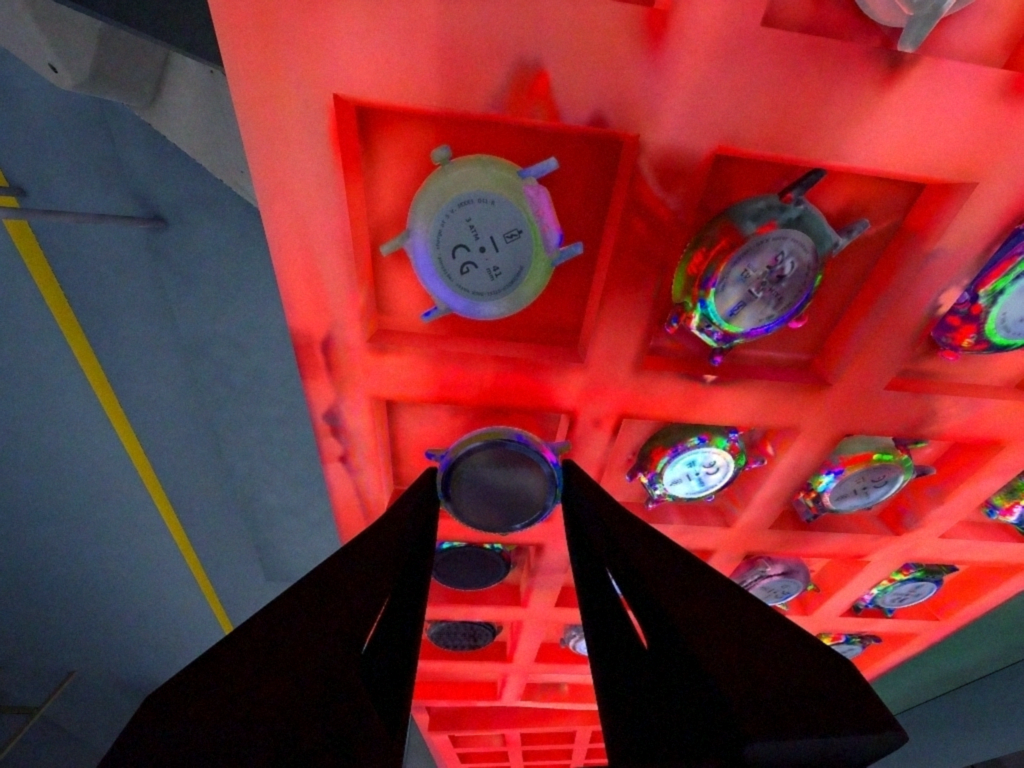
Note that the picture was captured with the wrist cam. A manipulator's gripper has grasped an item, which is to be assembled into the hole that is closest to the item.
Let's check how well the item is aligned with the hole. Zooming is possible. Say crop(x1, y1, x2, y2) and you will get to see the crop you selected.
crop(300, 110, 790, 600)
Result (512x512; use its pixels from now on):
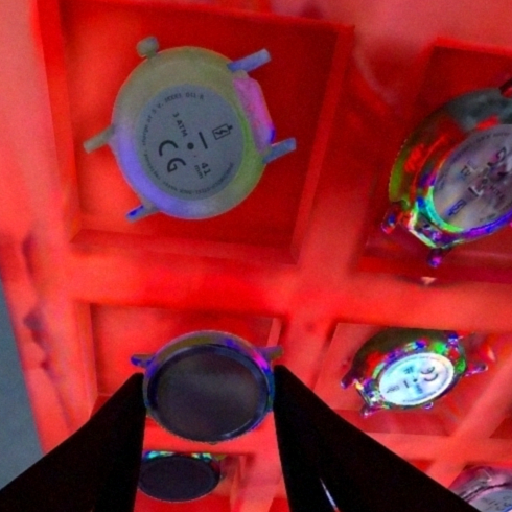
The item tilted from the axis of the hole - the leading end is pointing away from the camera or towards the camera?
away
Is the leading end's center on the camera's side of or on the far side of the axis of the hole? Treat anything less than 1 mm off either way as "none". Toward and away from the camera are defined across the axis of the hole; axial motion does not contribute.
camera's side
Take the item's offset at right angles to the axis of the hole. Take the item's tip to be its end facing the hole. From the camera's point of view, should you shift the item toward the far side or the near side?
The far side
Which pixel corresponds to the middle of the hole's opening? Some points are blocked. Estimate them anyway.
(177, 372)
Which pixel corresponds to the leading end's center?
(209, 375)
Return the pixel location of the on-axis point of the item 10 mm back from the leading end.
(208, 395)
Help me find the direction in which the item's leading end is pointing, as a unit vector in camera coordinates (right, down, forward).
[-0.02, -0.38, 0.92]
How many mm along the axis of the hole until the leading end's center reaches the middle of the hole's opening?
5.6 mm
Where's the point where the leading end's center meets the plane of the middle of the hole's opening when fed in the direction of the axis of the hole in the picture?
(209, 364)
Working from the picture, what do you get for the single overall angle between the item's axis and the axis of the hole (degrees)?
8
